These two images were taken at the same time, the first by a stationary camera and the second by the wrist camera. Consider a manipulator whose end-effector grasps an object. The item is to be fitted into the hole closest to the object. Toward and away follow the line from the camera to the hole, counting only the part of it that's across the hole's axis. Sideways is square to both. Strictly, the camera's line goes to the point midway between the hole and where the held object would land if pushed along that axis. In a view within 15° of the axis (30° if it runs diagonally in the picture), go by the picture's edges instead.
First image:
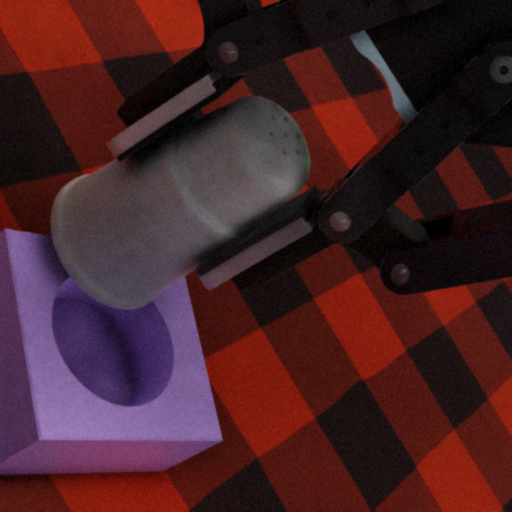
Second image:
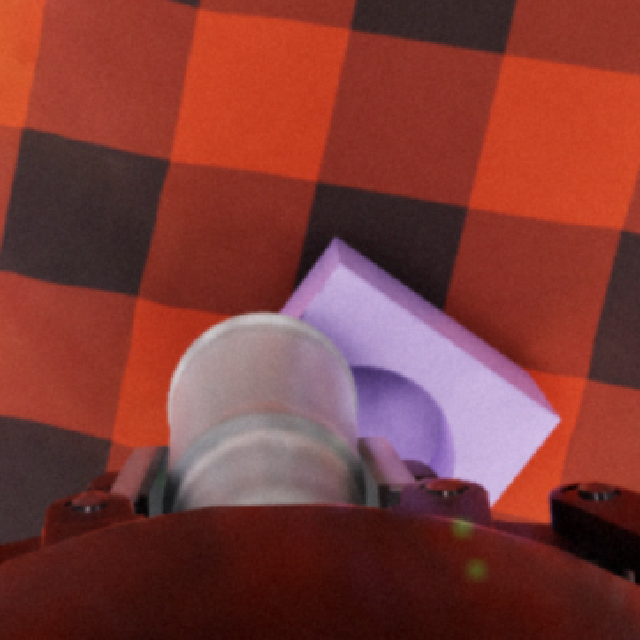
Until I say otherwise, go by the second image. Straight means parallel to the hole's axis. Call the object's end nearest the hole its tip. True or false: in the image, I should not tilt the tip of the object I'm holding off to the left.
True
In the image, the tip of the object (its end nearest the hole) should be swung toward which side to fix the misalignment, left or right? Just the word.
right
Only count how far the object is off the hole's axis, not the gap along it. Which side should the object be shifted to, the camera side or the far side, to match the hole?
The far side, 15.3 mm.
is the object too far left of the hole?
yes
